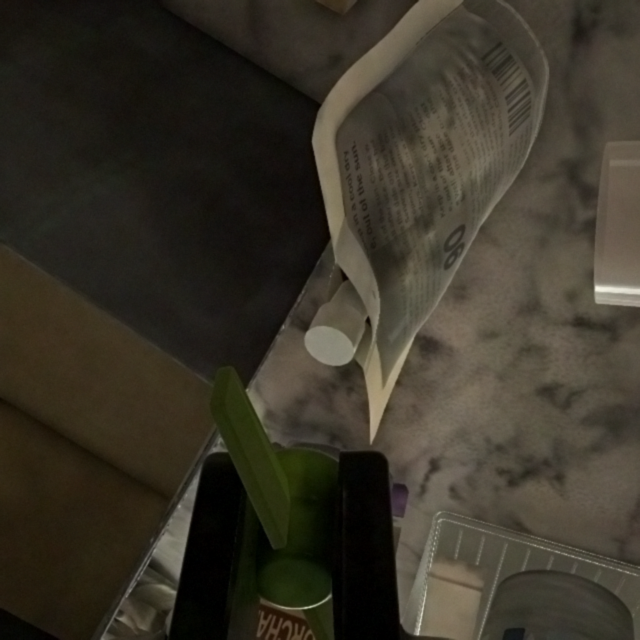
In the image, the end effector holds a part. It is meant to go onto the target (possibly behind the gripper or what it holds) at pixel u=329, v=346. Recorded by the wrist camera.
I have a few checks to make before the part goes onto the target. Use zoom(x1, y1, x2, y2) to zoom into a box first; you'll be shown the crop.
zoom(160, 240, 550, 630)
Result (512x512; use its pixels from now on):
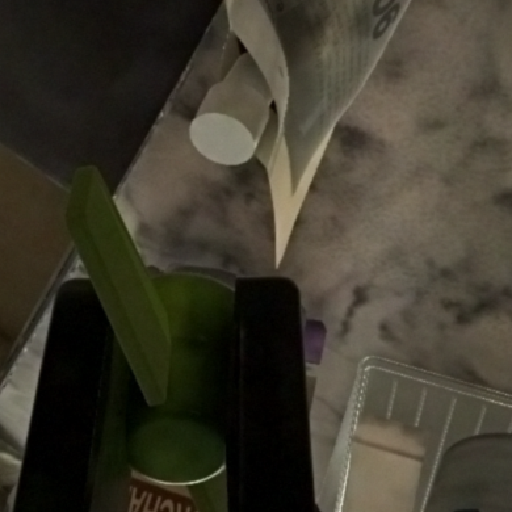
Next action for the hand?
Tilt the part's back end 14 deg left and 14 deg away from the camera, pivoting on its leading end. Move the part 5 mm left and 3 mm toward the camera. Then push it straight on.
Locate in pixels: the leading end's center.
[183, 314]
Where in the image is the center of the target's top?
[221, 139]
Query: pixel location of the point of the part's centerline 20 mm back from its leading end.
[173, 448]
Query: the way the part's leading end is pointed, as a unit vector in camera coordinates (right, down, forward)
[0.03, -0.55, 0.84]
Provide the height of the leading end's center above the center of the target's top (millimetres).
27 mm
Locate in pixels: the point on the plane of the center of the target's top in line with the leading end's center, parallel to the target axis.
[249, 170]
